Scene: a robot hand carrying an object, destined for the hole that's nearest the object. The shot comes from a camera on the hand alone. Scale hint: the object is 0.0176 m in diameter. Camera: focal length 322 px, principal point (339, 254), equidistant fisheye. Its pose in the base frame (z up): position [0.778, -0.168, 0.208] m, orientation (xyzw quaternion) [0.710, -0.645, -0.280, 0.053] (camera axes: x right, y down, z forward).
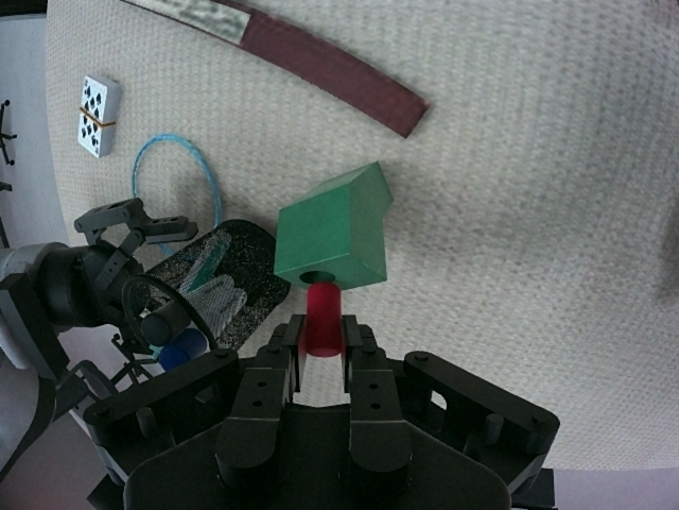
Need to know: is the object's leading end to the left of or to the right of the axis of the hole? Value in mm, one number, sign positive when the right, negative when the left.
+3

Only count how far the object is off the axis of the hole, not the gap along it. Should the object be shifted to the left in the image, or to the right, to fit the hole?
It should be shifted to the left.

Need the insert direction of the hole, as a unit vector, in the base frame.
[0.59, 0.28, -0.76]

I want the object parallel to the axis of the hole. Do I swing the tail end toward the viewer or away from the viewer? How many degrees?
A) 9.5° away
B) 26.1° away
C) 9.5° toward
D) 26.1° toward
A

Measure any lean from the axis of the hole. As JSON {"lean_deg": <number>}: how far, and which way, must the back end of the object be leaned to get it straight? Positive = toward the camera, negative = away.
{"lean_deg": -9.5}

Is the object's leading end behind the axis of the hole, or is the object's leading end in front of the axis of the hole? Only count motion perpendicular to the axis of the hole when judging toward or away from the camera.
behind

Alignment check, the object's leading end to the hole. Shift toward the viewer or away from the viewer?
toward

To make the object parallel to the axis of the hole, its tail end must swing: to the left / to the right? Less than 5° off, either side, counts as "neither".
neither
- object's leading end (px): (324, 289)
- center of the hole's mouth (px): (317, 278)
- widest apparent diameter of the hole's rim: 37 px
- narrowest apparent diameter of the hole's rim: 14 px
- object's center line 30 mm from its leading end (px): (323, 343)
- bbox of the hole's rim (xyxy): [299, 270, 335, 284]
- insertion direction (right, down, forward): [-0.01, -0.90, 0.44]
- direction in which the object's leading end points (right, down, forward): [-0.02, -0.81, 0.58]
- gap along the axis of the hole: 3 mm
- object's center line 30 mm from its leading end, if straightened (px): (323, 346)
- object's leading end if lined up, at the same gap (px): (317, 283)
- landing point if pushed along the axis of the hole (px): (324, 283)
